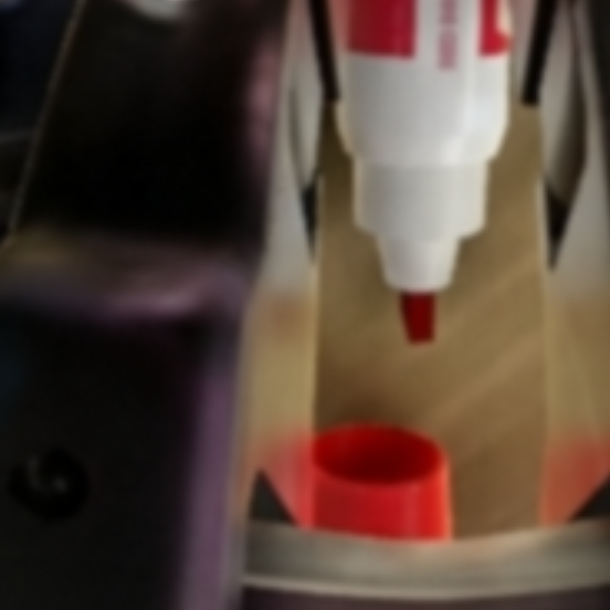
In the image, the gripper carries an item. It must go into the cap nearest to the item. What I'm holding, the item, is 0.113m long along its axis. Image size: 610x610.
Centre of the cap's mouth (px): (373, 454)
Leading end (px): (418, 338)
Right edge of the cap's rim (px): (439, 456)
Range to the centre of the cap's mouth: 11.0 cm
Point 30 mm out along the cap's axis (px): (378, 203)
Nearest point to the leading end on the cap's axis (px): (375, 331)
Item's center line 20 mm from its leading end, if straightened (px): (423, 156)
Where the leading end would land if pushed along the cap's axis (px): (415, 463)
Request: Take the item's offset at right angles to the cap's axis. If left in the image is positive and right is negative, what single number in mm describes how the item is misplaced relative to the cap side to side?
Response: -4.4 mm
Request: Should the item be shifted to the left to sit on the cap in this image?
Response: Yes
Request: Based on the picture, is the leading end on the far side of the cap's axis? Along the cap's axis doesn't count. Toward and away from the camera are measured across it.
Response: No
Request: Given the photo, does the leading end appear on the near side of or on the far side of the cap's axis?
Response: Near side
